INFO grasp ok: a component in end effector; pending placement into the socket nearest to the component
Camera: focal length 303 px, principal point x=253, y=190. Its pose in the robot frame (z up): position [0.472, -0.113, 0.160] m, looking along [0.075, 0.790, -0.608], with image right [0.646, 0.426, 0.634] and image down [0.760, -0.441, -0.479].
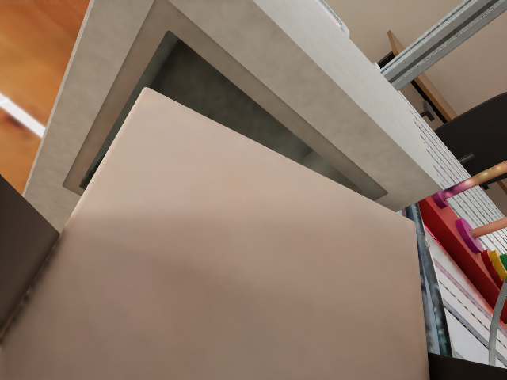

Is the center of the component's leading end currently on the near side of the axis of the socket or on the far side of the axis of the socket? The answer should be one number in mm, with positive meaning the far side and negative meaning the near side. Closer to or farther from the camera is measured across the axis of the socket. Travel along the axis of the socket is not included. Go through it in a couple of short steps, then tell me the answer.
Leading end at x=235, y=216, socket at x=209, y=189
Gap along the axis ≈ 10.5 mm
Pushed straight in, it lands at x=241, y=188
Its miss has a component of 9.8 px to the near side
Scale that way ≈ 2.36 px/mm
Offset = 9.8 / 2.36 = 4.2 mm
So: -4.2
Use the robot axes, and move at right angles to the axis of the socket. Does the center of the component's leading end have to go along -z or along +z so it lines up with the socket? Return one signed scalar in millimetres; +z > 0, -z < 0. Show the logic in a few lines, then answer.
Move right ≈ -8.9 mm, along [0.83, 0.36, 0.42]
Move to the far side ≈ 4.1 mm, along [0.39, 0.16, -0.91]
z: -8.9 × 0.42 + 4.1 × -0.91 = -7.5 mm
So: -7.5
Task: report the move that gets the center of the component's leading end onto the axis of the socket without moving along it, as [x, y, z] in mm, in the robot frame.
[-5.8, -2.5, -7.5]
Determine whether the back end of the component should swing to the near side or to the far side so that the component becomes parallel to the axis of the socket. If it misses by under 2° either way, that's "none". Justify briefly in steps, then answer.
If it were straight, the component would be seen about 51° from end-on
It's seen about 65° from end-on
Its back end leans 65 - 51 = 14° to the far side, so its leading end points to the near side
So: near side
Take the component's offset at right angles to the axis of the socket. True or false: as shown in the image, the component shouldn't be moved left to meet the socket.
False
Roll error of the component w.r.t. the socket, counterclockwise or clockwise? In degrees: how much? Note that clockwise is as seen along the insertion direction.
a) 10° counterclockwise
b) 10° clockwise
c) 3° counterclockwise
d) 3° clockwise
a
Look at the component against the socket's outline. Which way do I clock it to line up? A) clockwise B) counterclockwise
A
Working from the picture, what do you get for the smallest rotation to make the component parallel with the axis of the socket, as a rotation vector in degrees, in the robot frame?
[-11, -5, -6]
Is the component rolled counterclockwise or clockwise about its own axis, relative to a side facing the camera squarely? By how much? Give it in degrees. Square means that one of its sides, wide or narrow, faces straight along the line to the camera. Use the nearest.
19° clockwise
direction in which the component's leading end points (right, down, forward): [0.19, -0.84, 0.51]
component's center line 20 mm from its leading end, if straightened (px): x=218, y=287
